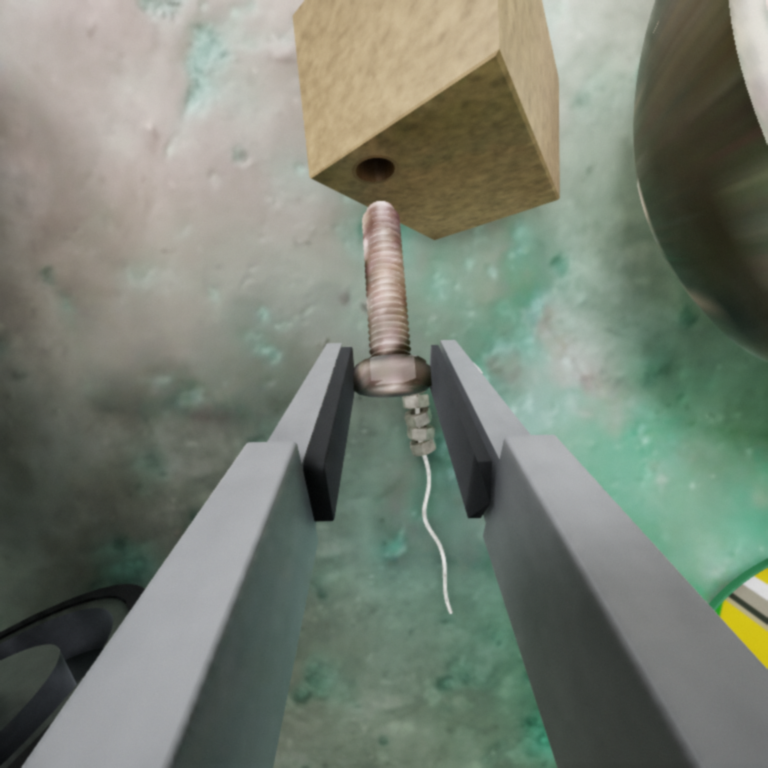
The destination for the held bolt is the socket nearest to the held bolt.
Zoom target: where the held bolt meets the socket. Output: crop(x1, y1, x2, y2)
crop(210, 130, 500, 420)
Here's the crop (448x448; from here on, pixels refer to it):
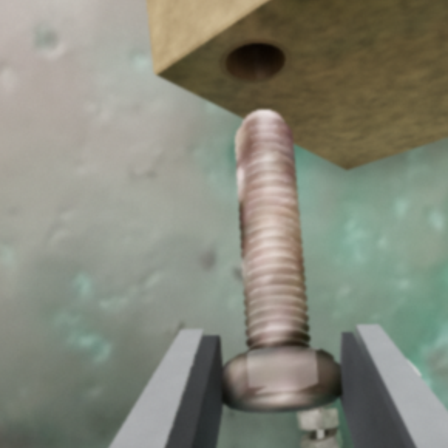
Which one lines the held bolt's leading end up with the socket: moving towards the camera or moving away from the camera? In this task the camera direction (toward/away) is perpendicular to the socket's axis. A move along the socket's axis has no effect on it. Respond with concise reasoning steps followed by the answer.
Leading end at (263, 127), socket at (255, 62)
Gap along the axis ≈ 14.3 mm
Pushed straight in, it lands at (257, 51)
Its miss has a component of 10.5 px towards the camera
Scale that way ≈ 3.02 px/mm
Offset = 10.5 / 3.02 = 3.5 mm
Answer: away
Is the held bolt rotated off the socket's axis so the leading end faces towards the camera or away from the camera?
away
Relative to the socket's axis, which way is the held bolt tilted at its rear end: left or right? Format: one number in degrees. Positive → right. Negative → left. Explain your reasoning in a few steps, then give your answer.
Leading end at (263, 127)
50 mm back along its center line: (279, 364)
If it were straight, that would be at (282, 372)
The difference has a component of 2.1 px left
At about 5.05 px/mm, that's 2.1 / 5.05 = 0.4 mm
Its rear end leans asin(0.4 / 50) = 0° that way
Answer: 0
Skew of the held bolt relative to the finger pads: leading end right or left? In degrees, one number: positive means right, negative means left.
-2
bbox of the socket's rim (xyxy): [225, 43, 285, 79]
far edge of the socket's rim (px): (256, 79)
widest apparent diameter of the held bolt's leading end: 49 px
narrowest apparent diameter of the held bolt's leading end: 38 px
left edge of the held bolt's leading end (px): (239, 130)
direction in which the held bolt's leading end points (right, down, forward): [-0.06, -0.97, 0.22]
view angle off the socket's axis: 61°
